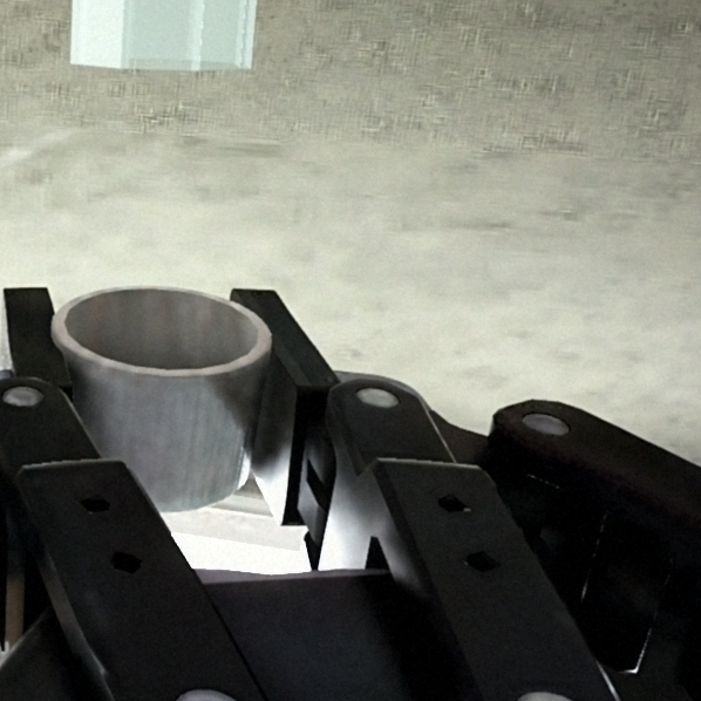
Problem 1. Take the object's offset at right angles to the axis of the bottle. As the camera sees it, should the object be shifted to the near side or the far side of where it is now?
the far side
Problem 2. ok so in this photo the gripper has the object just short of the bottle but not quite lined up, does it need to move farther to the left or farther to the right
farther to the left
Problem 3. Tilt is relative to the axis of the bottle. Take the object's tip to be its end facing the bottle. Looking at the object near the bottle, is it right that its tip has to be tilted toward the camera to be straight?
No
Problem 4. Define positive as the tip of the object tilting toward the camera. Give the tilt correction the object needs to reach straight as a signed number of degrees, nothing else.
-7
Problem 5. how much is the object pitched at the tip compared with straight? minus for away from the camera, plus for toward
+7°
